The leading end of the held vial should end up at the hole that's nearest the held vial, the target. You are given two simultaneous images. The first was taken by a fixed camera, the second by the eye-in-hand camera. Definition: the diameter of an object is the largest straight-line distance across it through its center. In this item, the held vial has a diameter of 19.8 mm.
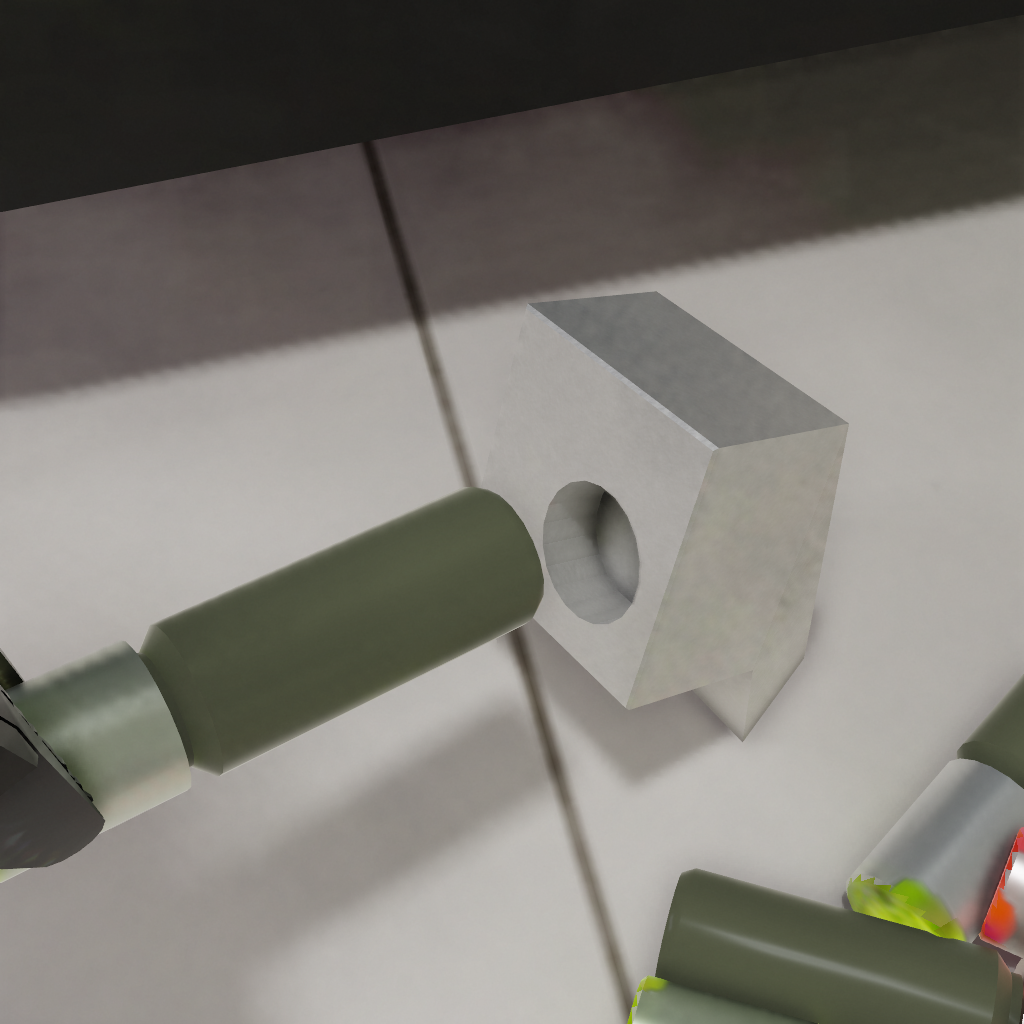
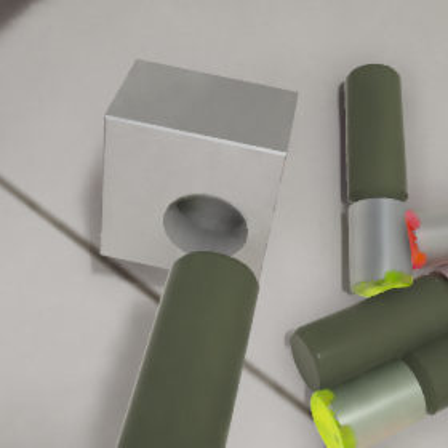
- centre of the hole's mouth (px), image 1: (589,553)
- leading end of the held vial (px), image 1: (505,550)
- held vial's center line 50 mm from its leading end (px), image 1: (159,712)
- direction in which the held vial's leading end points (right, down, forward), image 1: [0.82, -0.37, 0.43]
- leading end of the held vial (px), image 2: (216,272)
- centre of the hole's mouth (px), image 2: (205,227)
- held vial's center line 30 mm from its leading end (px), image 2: (181,408)
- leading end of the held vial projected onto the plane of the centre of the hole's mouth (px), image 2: (234,204)
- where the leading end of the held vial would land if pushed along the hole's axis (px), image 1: (632,522)
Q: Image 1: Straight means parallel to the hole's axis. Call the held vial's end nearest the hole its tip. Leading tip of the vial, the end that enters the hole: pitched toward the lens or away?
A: Toward the lens
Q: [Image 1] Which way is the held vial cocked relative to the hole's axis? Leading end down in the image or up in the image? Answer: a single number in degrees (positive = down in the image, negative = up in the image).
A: -11
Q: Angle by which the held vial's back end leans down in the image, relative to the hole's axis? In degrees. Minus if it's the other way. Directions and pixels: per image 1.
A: 11
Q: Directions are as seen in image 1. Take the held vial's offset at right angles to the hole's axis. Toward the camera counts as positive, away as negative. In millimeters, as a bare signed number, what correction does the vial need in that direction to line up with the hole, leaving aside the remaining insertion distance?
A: -11.0
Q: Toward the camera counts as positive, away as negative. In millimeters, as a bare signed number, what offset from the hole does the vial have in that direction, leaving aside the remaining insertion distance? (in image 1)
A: 11.0
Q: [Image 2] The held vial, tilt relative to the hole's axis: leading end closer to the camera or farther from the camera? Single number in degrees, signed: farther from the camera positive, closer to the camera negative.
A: -16
